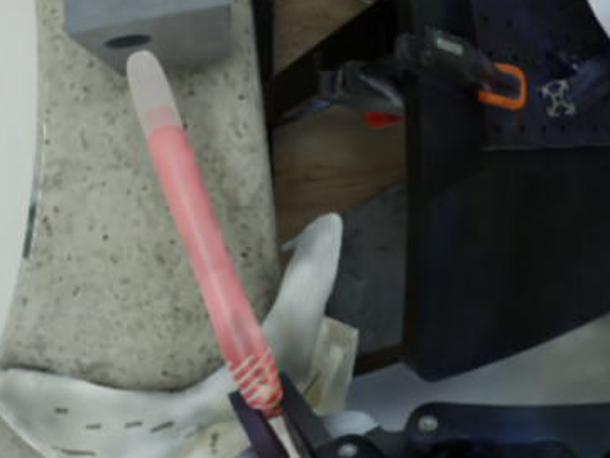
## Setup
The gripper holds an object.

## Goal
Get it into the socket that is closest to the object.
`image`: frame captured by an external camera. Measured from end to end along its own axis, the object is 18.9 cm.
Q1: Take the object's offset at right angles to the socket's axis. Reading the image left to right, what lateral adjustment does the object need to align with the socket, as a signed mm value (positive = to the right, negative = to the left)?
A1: -2.9 mm

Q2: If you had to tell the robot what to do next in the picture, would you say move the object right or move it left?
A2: I'd say move it left.

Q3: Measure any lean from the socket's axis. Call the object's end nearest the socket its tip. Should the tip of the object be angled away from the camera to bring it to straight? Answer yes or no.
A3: no

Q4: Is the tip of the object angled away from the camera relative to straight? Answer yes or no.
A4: yes

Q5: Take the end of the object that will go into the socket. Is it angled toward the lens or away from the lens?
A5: Away from the lens

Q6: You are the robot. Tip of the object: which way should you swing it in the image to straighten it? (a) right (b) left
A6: a

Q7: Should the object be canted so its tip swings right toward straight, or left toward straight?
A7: Right
